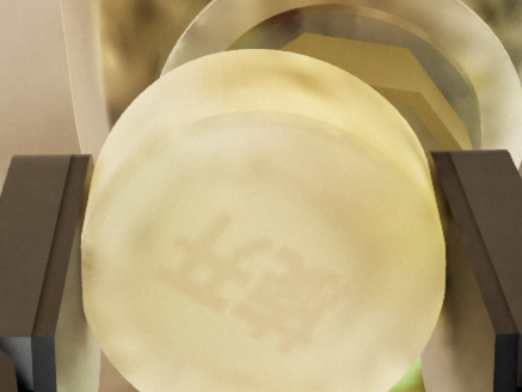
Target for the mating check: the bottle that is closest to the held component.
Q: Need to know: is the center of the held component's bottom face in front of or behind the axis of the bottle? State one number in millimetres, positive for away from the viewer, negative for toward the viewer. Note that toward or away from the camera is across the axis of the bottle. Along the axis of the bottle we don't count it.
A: -1.6
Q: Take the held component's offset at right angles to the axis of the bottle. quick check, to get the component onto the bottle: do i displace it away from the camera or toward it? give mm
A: away from the camera, 1.6 mm
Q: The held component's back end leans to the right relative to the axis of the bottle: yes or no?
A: Yes
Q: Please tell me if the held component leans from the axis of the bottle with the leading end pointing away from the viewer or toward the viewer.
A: Away
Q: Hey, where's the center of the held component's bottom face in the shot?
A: (260, 205)
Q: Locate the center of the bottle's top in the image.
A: (341, 203)
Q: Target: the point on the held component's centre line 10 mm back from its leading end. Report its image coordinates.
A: (266, 252)
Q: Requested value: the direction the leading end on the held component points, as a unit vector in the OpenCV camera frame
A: [-0.01, -0.31, 0.95]
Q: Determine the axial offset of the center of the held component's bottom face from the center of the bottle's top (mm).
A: 2.1 mm
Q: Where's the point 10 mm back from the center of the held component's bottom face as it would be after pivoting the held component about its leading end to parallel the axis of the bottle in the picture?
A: (263, 260)
